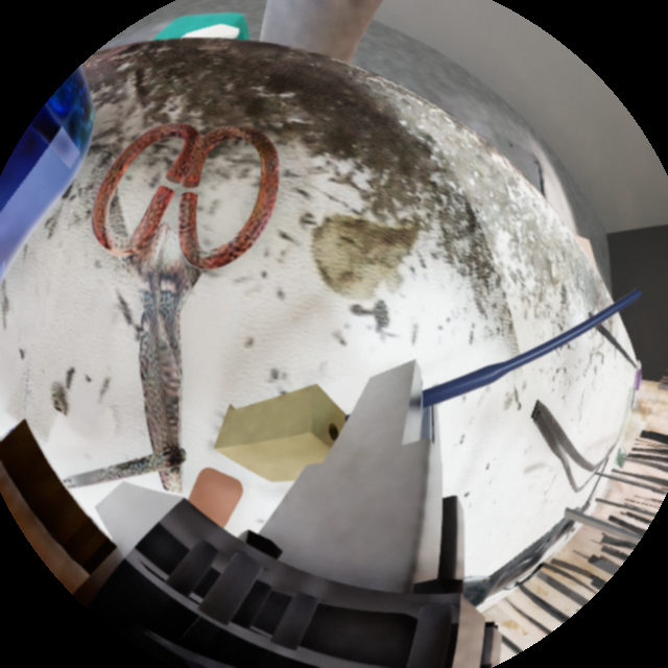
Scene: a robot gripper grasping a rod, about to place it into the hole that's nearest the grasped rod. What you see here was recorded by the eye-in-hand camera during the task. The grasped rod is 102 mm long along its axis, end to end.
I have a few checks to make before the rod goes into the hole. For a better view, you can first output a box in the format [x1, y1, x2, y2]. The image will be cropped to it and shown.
[280, 370, 390, 480]
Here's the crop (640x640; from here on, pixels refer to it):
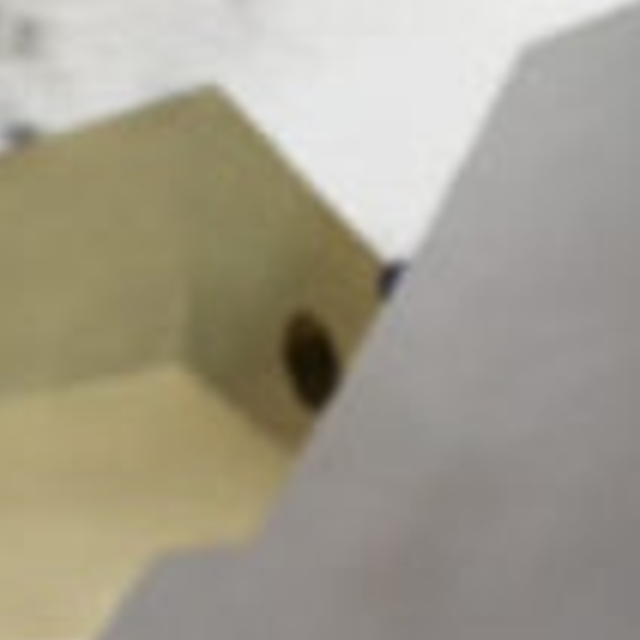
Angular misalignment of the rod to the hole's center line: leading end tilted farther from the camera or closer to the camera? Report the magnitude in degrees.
Farther, 7°
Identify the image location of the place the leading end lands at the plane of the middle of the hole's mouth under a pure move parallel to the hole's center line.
[321, 323]
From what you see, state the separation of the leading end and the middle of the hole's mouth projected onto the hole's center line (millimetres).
5.4 mm
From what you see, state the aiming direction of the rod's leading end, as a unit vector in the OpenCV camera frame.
[-0.80, 0.39, 0.45]
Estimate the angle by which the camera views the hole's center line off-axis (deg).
62°
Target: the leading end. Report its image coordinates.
[403, 302]
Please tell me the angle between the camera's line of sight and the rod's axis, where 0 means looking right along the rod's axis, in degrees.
59°
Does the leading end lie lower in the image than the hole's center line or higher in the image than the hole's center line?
Higher
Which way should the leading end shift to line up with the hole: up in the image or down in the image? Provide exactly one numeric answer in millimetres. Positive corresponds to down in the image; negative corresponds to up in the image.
+2.1
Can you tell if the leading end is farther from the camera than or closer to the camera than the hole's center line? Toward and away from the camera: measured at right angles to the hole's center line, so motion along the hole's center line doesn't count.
Farther
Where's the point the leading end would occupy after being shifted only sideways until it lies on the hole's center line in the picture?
[397, 343]
